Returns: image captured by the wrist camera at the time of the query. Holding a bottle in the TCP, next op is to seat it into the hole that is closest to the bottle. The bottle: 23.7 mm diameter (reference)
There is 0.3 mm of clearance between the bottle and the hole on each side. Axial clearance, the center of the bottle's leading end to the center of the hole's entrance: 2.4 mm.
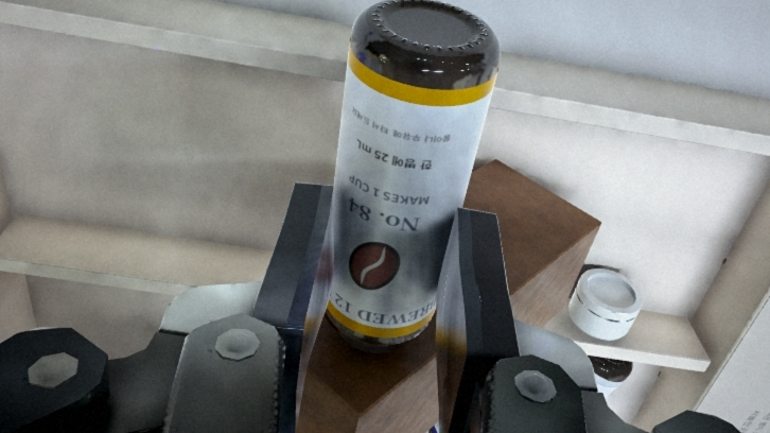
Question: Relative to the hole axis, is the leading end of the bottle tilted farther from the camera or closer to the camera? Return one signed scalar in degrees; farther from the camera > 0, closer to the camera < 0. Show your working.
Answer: Leading end at (374, 323)
50 mm back along its center line: (410, 127)
If it were straight, that would be at (419, 123)
The difference has a component of 5.9 px closer to the camera
At about 2.92 px/mm, that's 5.9 / 2.92 = 2.0 mm
Its tail end leans asin(2.0 / 50) = 2° that way, so its leading end points farther from the camera
Answer: 2
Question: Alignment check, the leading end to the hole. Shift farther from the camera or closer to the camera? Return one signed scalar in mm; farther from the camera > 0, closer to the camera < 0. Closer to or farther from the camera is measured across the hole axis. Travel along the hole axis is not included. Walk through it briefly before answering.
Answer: Leading end at (374, 323), hole at (375, 305)
Gap along the axis ≈ 2.4 mm
Pushed straight in, it lands at (372, 331)
Its miss has a component of 26.0 px closer to the camera
Scale that way ≈ 3.29 px/mm
Offset = 26.0 / 3.29 = 7.9 mm
Answer: 7.9
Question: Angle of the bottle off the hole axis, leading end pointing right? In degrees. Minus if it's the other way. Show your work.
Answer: Leading end at (374, 323)
50 mm back along its center line: (410, 127)
If it were straight, that would be at (419, 123)
The difference has a component of 7.7 px left
At about 5.86 px/mm, that's 7.7 / 5.86 = 1.3 mm
Its tail end leans asin(1.3 / 50) = 1° that way, so its leading end points right
Answer: 1
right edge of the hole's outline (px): (428, 316)
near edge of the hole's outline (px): (366, 345)
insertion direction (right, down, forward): [-0.18, 0.79, 0.59]
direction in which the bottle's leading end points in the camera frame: [-0.15, 0.77, 0.62]
